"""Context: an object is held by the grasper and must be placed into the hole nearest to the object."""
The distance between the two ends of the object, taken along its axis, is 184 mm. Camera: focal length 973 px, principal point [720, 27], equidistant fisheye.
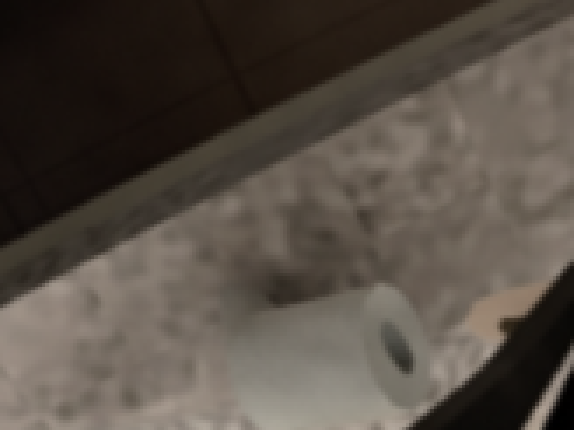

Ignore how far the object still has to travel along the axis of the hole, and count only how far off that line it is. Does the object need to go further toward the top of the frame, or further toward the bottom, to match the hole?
Further toward the bottom

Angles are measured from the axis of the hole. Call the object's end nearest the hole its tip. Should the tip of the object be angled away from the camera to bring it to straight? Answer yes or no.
no
